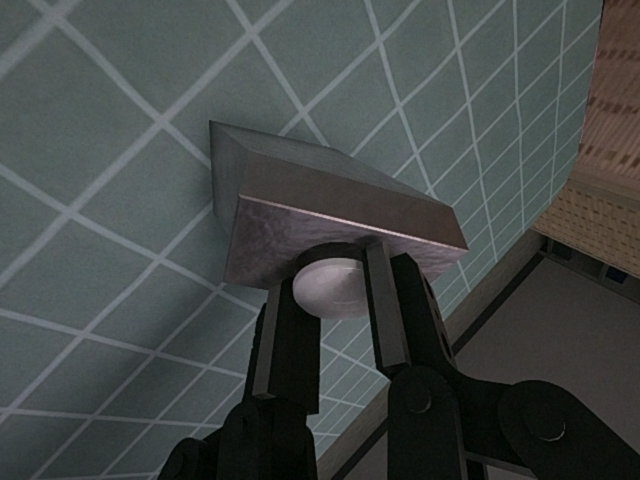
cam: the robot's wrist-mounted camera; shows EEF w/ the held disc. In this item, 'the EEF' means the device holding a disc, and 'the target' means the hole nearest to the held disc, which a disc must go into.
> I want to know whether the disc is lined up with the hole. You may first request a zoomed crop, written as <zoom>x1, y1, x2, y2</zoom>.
<zoom>240, 170, 410, 340</zoom>
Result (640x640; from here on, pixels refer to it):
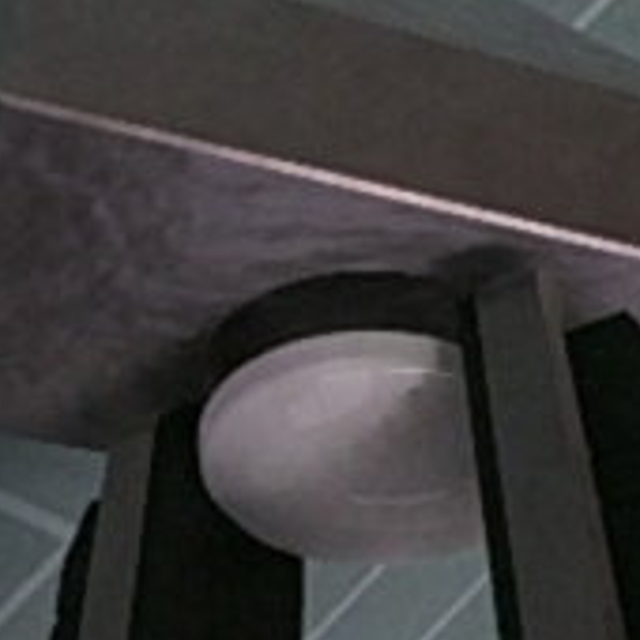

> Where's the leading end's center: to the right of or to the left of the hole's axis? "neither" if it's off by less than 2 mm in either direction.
neither

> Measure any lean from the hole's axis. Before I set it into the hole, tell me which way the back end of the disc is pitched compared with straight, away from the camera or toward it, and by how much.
Toward the camera by 5°

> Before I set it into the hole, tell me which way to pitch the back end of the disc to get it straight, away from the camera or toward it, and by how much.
Away from the camera by 5°

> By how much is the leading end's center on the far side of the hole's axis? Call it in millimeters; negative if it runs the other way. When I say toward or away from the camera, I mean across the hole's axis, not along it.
-2.6

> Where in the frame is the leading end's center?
[370, 399]

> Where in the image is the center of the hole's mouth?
[364, 374]

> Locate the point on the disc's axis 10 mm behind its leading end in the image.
[371, 493]

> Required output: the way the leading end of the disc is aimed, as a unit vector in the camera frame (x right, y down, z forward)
[0.03, -0.70, 0.71]

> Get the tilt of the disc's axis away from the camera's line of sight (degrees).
51

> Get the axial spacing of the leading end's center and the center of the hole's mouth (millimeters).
4.5

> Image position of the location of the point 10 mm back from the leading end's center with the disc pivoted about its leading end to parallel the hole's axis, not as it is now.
[374, 499]

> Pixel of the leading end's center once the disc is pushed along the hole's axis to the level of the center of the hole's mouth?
[368, 357]

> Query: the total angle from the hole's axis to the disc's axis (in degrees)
6
